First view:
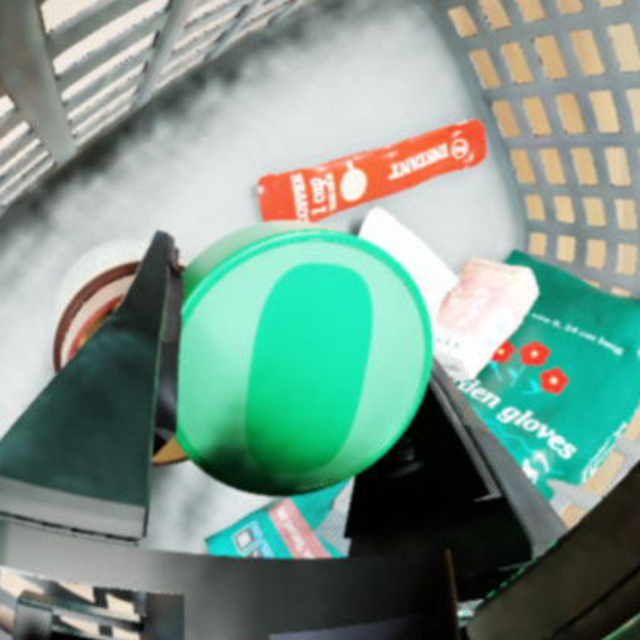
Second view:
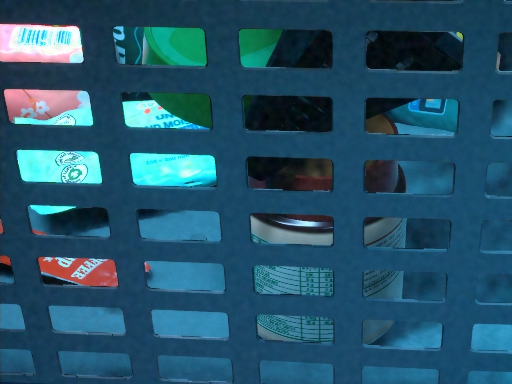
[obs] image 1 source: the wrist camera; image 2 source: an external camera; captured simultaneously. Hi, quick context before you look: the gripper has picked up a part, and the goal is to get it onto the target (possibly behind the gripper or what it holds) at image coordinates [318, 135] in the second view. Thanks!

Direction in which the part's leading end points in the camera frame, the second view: [-0.08, 0.75, 0.66]

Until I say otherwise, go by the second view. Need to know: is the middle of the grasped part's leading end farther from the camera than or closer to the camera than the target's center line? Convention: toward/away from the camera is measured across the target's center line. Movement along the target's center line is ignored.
Farther

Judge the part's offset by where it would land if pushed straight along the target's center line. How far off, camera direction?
8.5 mm too far from the camera.

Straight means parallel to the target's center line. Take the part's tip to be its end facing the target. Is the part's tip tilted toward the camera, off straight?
No.
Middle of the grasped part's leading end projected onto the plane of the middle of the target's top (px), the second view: (236, 125)
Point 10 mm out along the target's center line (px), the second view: (318, 112)
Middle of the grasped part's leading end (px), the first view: (283, 348)
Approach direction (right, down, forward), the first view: [-0.48, -0.20, 0.86]
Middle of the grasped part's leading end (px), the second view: (233, 74)

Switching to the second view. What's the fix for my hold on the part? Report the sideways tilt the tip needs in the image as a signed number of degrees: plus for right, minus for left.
6°

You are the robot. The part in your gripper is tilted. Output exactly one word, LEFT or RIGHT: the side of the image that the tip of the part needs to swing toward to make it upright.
RIGHT
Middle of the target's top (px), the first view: (163, 383)
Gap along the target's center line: 21.9 mm
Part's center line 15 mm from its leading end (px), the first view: (302, 369)
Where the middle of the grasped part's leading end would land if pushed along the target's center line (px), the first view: (251, 324)

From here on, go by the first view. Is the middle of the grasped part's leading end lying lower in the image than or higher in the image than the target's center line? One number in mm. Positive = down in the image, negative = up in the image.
-13.8

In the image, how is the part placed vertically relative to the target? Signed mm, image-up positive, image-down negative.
+13.8 mm
